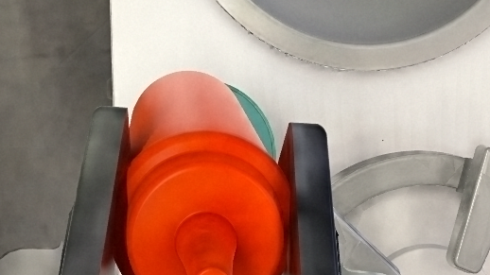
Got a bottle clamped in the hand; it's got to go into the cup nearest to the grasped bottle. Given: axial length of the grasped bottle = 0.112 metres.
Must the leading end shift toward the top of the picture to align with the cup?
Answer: No
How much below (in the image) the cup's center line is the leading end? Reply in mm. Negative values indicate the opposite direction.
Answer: -9
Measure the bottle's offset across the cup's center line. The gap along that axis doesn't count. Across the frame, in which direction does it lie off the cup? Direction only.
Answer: left
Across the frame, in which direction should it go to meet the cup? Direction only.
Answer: right
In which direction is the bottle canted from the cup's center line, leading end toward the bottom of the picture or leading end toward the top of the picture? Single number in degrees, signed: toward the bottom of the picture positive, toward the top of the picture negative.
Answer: -11
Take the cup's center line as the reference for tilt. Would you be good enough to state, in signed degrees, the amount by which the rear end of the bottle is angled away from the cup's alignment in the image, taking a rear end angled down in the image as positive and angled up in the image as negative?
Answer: +11°
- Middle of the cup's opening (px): [200, 155]
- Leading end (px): [187, 126]
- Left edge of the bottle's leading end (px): [130, 126]
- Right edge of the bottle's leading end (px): [243, 125]
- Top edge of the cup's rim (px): [200, 82]
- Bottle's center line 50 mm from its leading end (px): [194, 171]
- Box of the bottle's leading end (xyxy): [130, 70, 243, 181]
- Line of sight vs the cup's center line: 3 deg
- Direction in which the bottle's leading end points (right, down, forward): [-0.07, -0.07, 1.00]
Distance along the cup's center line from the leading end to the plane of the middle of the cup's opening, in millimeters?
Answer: Can't tell exactly when looking along the axis: probably 0 to 21 mm. A side view would settle it.
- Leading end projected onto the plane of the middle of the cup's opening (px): [187, 125]
